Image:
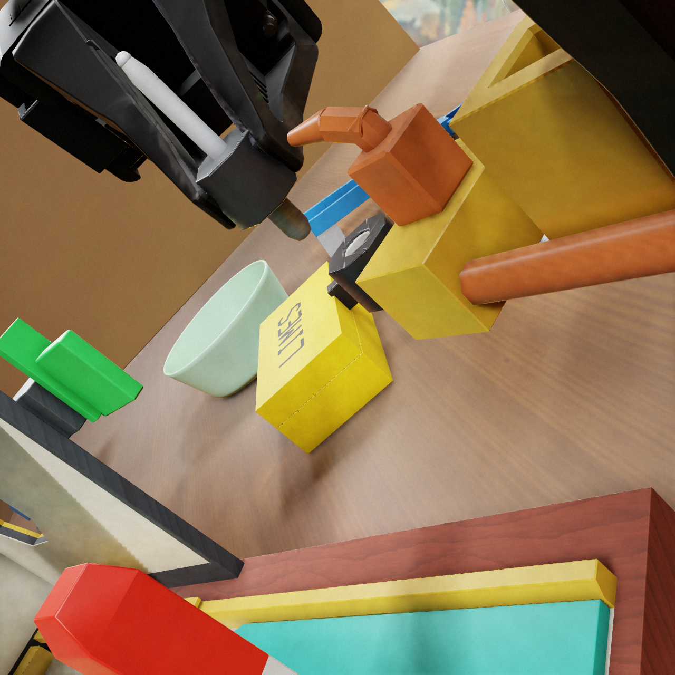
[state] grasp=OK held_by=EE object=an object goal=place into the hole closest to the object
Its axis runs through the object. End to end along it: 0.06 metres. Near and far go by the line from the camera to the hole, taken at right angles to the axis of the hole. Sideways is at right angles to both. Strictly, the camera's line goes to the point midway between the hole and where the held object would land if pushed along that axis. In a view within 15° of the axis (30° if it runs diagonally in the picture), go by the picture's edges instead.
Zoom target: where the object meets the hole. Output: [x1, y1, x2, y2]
[240, 140, 420, 320]
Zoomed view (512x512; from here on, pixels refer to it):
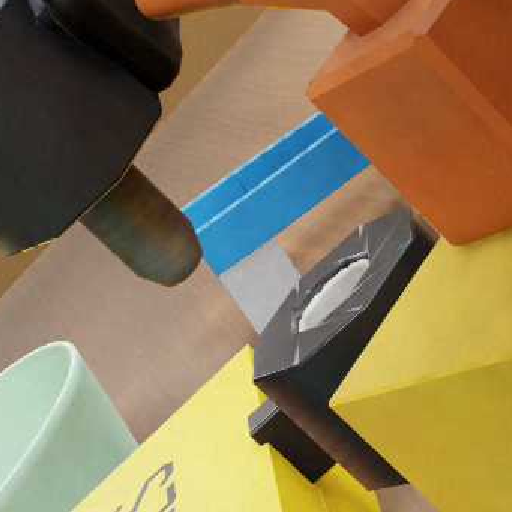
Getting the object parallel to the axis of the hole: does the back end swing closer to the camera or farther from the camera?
Farther
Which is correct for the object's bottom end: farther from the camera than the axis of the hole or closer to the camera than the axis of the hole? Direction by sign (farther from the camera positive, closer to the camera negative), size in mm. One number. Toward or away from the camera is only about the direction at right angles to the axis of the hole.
4.0
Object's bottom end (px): (185, 269)
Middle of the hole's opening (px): (329, 293)
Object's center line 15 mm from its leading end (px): (68, 156)
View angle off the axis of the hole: 74°
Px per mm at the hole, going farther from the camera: 3.1
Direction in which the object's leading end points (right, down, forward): [0.66, 0.59, 0.46]
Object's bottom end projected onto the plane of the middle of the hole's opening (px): (263, 344)
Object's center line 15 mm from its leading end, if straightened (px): (66, 153)
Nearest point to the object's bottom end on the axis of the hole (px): (251, 215)
